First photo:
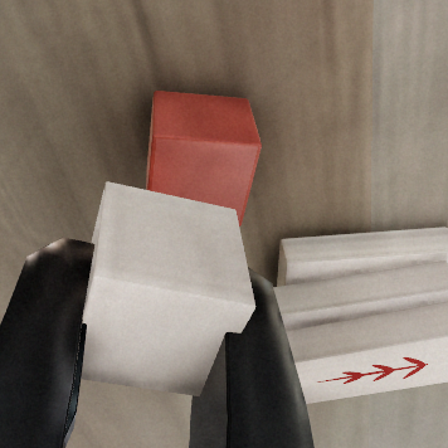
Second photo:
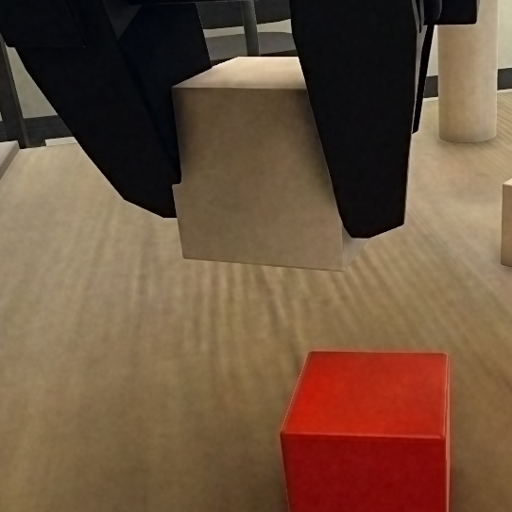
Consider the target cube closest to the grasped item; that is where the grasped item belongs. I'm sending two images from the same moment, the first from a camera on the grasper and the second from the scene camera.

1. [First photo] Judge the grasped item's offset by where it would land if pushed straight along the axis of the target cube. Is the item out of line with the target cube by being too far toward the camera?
Yes
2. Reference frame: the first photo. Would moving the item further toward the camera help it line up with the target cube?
No
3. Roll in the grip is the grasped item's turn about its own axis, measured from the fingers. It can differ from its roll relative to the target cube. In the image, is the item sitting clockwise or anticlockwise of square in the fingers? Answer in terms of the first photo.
clockwise
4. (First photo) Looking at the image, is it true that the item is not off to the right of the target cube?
Yes
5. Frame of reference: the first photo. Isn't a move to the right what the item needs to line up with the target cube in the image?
Yes
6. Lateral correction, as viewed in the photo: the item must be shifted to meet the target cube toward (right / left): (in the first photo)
Right
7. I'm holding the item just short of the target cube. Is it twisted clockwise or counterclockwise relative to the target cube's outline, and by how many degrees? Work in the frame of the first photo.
Clockwise, 10 degrees.
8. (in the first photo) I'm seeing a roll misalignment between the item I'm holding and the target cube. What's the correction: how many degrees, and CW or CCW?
10° CCW
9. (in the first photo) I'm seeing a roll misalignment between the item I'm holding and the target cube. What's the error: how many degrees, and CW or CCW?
10° CW
